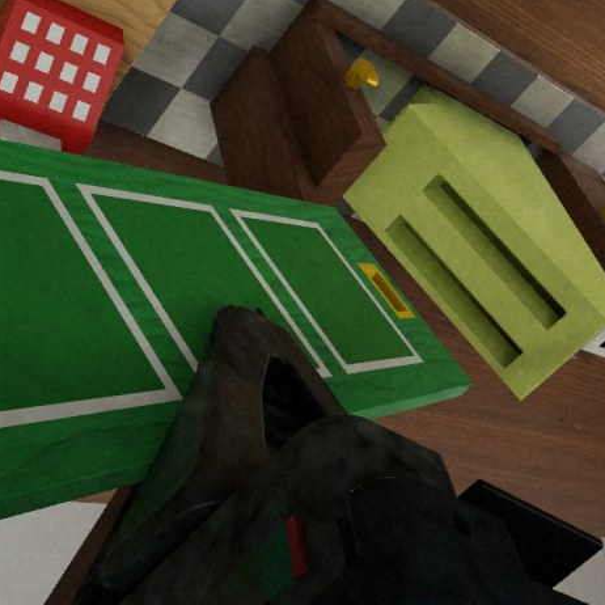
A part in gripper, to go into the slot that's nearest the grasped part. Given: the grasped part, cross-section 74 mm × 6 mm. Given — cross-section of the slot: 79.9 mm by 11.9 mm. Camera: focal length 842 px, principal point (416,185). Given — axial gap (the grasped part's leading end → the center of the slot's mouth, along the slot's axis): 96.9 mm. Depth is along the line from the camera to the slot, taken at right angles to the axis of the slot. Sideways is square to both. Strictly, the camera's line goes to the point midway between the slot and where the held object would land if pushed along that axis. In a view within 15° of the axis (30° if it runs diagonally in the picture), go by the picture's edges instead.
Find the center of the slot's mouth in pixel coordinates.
(492,250)

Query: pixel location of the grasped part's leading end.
(394,297)

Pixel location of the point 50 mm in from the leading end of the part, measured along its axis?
(311,295)

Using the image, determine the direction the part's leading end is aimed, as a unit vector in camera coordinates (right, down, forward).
[0.41, 0.13, 0.90]

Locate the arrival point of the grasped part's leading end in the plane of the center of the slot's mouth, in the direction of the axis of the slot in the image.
(495,246)

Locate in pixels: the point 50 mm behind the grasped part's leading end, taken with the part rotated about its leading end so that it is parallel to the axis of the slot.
(310,338)

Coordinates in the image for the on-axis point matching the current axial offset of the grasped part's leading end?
(389,301)

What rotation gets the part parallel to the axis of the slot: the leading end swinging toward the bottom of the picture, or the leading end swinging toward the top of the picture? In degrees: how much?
up, 11.5°

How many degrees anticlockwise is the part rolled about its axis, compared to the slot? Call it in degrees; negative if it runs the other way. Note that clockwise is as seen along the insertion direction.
1.1

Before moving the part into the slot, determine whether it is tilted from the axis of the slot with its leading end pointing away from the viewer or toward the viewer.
away

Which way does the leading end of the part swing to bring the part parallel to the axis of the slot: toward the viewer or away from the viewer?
toward

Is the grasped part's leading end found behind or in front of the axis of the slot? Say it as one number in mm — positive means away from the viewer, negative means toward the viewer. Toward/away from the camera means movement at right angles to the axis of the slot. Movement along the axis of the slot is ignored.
-2.3
